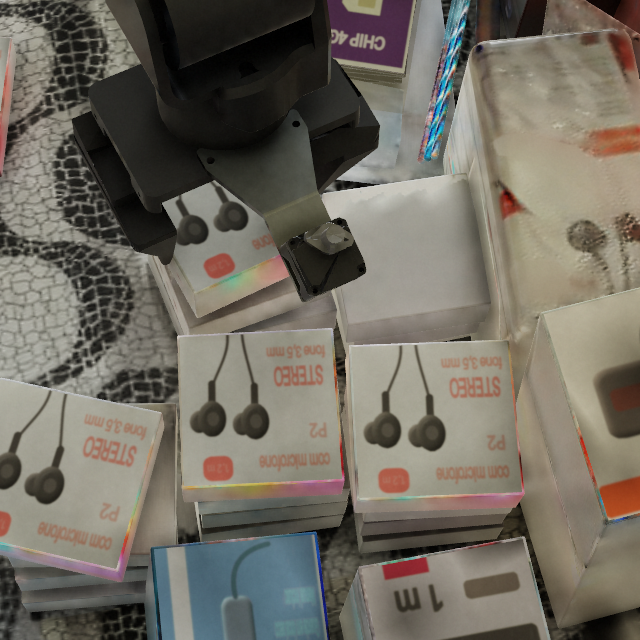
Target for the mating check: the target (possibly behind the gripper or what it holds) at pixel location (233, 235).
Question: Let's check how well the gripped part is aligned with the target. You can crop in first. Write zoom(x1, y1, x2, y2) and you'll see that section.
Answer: zoom(50, 50, 440, 440)
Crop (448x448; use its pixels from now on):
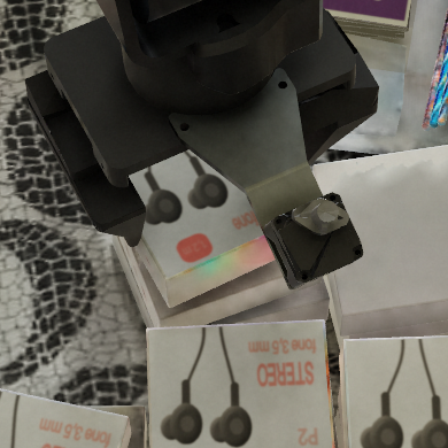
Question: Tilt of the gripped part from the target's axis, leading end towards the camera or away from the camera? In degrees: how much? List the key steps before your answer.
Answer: If it were straight, the gripped part would be seen about 25° from end-on
It's seen about 33° from end-on
Its top leans 33 - 25 = 8° away from the camera, so its leading end points towards the camera
So: Towards, 8 deg
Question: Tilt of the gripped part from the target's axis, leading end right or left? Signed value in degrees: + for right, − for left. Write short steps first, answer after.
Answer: Leading end at (210,205)
20 mm back along its center line: (207,179)
If it were straight, that would be at (210,184)
The difference has a component of 2.7 px left
At about 2.42 px/mm, that's 2.7 / 2.42 = 1.1 mm
Its top leans asin(1.1 / 20) = 3° that way, so its leading end points right
So: 3
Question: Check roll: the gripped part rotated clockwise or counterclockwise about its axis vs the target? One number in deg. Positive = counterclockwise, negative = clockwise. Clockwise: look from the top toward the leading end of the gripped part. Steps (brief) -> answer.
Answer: Across its leading end, its midline runs from (130,241) to (288,170)
Matched to the target, that would run from (127,234) to (292,177)
So it's rolled about 6° counterclockwise
So: 6
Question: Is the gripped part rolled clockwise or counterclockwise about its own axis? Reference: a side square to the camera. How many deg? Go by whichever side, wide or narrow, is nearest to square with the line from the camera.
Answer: Counterclockwise, 22 deg
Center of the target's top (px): (210,212)
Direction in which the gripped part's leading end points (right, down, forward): [0.00, 0.49, 0.87]
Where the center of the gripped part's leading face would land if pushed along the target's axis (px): (210,212)
